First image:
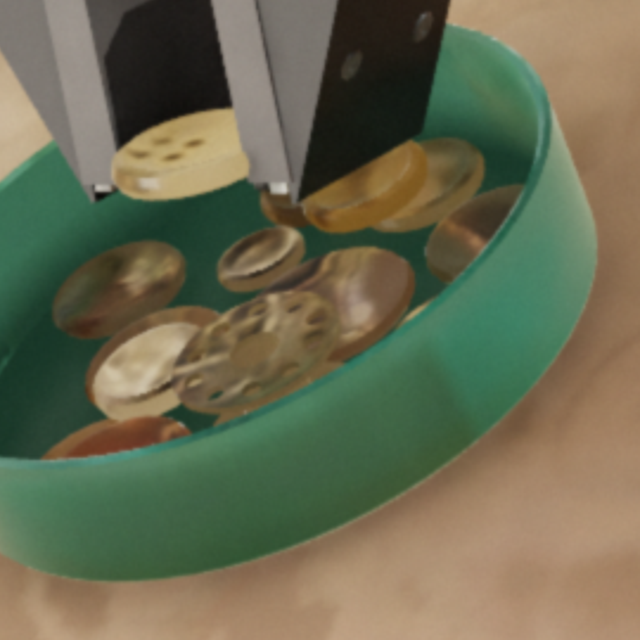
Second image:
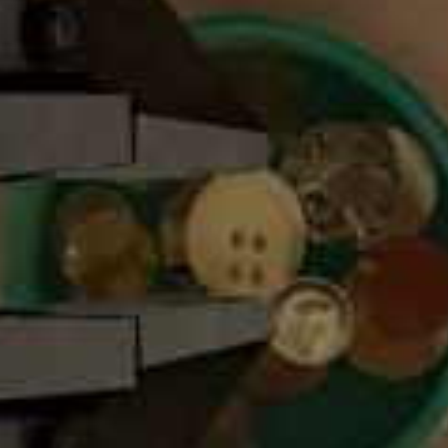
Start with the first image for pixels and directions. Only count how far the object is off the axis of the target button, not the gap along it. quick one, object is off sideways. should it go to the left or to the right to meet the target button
to the right
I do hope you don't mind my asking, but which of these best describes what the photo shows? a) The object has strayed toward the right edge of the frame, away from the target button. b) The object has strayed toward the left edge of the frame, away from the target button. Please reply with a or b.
b
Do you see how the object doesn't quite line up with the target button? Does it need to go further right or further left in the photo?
It needs to go further right.
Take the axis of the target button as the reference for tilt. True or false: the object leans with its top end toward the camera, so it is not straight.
False
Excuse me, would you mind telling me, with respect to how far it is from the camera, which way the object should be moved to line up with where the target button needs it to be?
Farther from the camera
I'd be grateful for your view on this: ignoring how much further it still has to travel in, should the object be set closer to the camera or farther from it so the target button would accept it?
farther
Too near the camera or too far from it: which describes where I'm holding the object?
Too near the camera.
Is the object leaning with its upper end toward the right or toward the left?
Its upper end is leaning toward the right.
